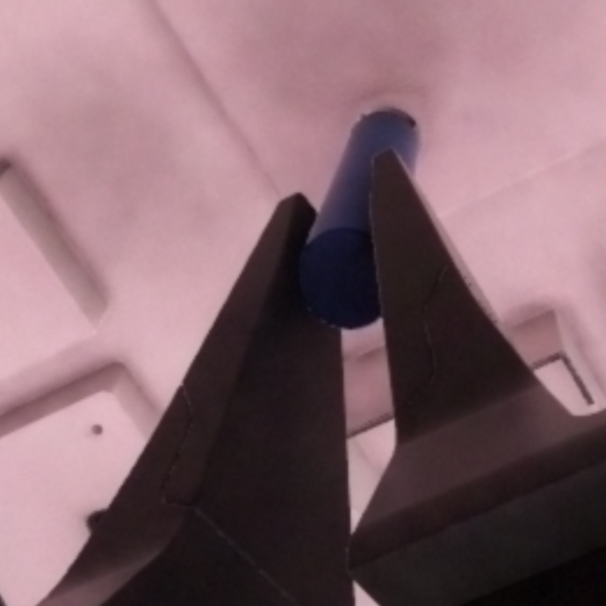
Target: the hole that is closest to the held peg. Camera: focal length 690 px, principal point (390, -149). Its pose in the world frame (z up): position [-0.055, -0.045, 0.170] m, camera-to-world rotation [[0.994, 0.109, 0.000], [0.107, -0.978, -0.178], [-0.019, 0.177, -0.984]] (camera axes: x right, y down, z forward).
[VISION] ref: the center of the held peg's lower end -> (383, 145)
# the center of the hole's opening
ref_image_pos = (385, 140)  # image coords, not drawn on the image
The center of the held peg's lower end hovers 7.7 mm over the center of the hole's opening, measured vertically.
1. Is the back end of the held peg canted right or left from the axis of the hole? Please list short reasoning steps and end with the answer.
Leading end at (383, 145)
50 mm back along its center line: (346, 280)
If it were straight, that would be at (374, 336)
The difference has a component of 30.8 px left
At about 6.41 px/mm, that's 30.8 / 6.41 = 4.8 mm
Its back end leans asin(4.8 / 50) = 6° that way, so its leading end points right
Answer: Left
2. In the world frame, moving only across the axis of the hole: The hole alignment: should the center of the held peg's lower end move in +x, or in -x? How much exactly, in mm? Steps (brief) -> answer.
Move right ≈ 0.4 mm, along [1.00, 0.07, 0.00]
Move away from the camera ≈ 3.7 mm, along [0.07, -1.00, 0.00]
x: 0.4 × 1.0 + 3.7 × 0.07 = 0.7 mm
Answer: +x, 0.7 mm
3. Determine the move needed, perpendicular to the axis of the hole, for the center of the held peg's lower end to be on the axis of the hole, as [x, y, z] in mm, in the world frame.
[0.6, -3.7, 0.0]
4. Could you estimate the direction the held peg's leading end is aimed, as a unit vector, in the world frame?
[0.11, -0.17, -0.98]
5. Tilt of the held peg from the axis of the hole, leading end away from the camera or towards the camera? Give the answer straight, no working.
Away
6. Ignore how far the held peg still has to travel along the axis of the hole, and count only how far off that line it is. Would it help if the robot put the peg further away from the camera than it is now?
Yes
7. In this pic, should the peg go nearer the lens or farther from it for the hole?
Farther
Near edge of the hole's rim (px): (387, 107)
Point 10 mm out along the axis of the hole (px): (384, 166)
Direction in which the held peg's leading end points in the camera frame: [0.11, 0.00, 0.99]
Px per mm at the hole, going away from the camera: 3.8
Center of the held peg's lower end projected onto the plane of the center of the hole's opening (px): (384, 126)
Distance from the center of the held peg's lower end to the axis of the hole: 3.8 mm
